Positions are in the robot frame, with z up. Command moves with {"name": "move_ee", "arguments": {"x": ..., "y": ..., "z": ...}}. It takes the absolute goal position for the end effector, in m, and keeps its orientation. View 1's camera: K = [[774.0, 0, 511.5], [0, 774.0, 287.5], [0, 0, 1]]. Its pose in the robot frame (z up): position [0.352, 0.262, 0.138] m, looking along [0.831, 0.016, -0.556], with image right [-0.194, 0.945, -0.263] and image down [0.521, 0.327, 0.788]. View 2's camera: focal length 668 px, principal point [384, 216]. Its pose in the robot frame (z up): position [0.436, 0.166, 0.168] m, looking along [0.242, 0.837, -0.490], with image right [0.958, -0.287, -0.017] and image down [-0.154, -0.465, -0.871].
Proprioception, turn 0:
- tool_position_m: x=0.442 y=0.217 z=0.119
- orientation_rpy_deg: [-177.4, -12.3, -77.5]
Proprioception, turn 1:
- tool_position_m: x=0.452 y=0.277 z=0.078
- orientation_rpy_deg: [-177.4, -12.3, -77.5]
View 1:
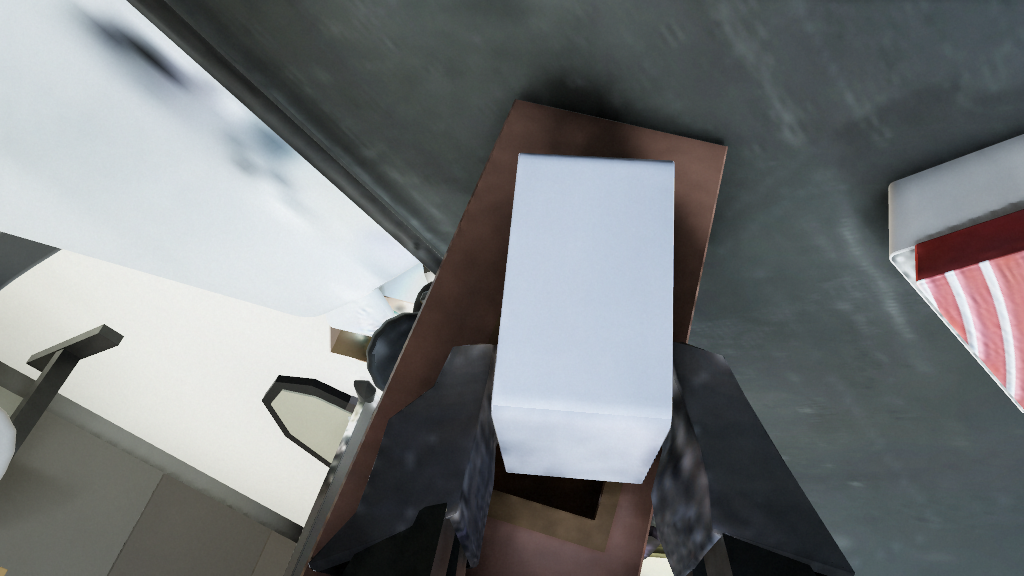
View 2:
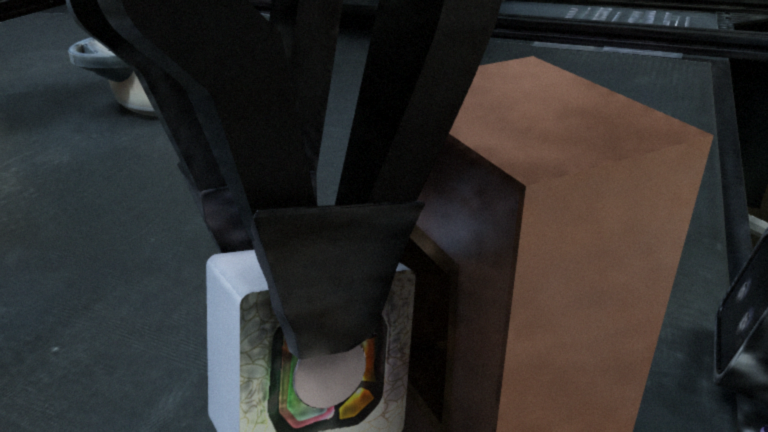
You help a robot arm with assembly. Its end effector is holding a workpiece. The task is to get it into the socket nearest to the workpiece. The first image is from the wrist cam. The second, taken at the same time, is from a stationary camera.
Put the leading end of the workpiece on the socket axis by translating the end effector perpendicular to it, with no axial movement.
{"name": "move_ee", "arguments": {"x": 0.453, "y": 0.274, "z": 0.080}}
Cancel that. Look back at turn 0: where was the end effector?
x=0.442 y=0.217 z=0.119
